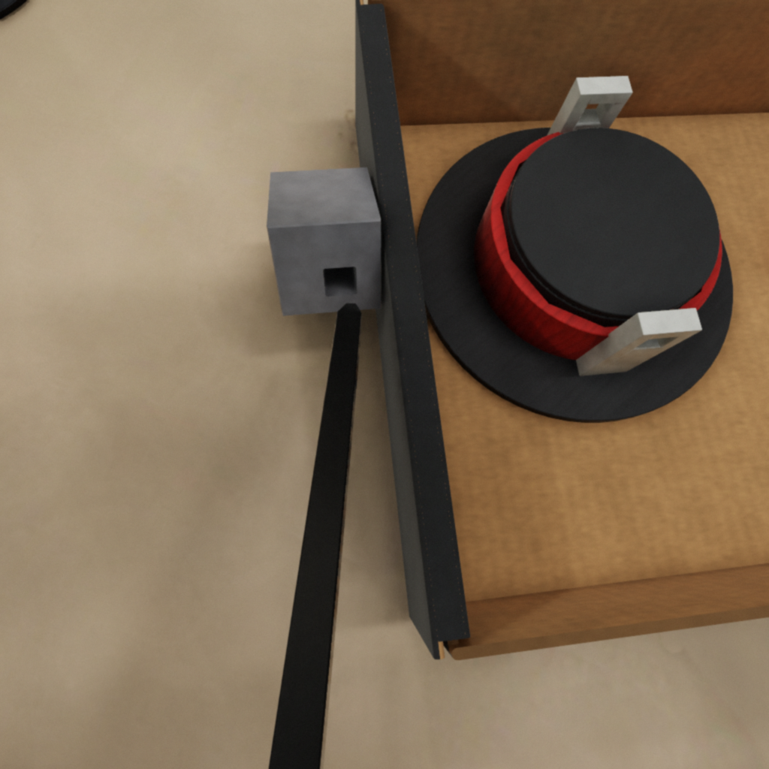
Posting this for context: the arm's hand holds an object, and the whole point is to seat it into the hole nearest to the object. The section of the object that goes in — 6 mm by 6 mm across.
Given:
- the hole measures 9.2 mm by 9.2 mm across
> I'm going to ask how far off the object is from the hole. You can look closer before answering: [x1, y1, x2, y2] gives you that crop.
[240, 270, 410, 440]
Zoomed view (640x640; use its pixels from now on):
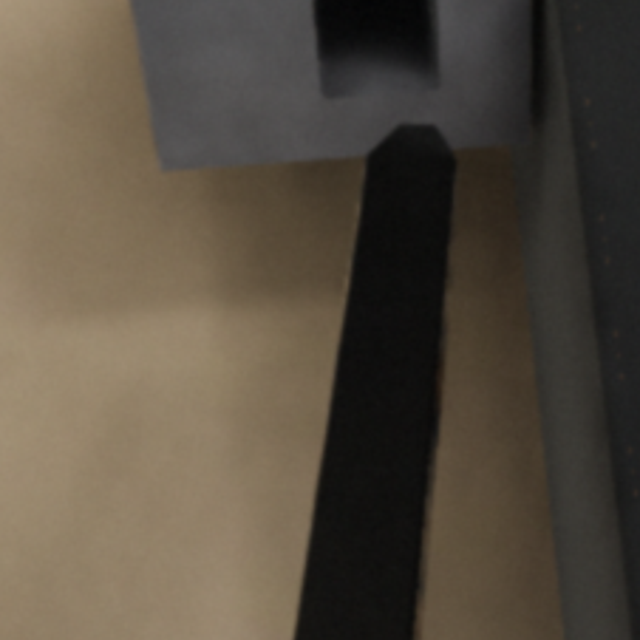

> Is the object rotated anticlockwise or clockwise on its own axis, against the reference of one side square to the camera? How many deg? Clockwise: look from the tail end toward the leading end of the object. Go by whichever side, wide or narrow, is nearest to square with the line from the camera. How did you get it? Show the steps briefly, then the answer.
Across its leading end, its midline runs from (391, 139) to (443, 140)
Square to the camera, that would run from (391, 136) to (443, 143)
So it's rolled about 6° anticlockwise
Answer: anticlockwise, 6°

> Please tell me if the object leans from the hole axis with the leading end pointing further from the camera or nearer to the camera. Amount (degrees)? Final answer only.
further, 2°

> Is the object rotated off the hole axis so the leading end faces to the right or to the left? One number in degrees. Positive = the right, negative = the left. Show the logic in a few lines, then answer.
Leading end at (417, 140)
30 mm back along its center line: (382, 437)
If it were straight, that would be at (460, 445)
The difference has a component of 76.1 px to the left
At about 17.35 px/mm, that's 76.1 / 17.35 = 4.4 mm
Its tail end leans asin(4.4 / 30) = 8° that way, so its leading end points to the right
Answer: 8

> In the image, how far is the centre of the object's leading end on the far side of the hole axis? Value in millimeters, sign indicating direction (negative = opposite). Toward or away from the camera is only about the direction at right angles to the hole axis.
-1.9

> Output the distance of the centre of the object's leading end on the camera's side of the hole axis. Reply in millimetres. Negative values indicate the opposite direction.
1.9

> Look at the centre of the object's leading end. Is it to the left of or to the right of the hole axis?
right

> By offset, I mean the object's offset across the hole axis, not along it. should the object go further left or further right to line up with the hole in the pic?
further left

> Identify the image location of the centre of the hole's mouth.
(377, 43)

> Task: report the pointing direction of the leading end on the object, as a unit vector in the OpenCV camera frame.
[0.02, -0.68, 0.73]

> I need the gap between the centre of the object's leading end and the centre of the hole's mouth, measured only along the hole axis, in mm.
15.3 mm

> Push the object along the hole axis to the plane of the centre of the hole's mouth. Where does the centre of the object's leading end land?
(400, 19)
